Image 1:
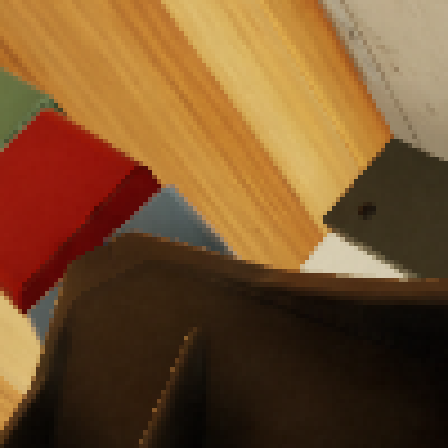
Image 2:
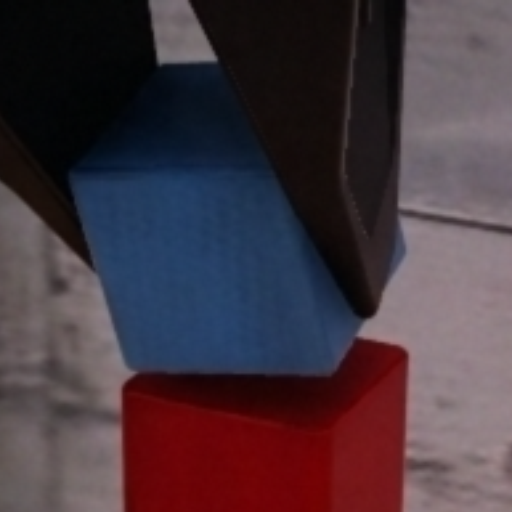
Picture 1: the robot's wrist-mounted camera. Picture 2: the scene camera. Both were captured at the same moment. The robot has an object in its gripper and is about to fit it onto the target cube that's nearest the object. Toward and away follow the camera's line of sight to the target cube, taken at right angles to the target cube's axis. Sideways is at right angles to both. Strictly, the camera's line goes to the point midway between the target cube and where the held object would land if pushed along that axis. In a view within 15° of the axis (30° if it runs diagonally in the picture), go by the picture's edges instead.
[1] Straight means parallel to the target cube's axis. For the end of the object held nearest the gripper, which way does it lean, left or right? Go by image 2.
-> left

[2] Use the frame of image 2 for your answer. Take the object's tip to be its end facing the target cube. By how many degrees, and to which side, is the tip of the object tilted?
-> 13.3° to the right

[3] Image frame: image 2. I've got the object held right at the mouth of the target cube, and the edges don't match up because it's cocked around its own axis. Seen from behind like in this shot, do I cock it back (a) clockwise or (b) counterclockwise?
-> a

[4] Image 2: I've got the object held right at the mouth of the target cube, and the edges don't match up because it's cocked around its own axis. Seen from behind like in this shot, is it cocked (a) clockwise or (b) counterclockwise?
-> b

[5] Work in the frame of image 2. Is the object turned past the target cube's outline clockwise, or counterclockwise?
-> counterclockwise

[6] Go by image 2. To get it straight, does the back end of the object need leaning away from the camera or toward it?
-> Away from the camera

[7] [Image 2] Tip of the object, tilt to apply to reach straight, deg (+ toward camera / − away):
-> 6.9°

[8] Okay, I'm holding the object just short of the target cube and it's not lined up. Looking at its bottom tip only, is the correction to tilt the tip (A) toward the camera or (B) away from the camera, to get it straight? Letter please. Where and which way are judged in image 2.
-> A
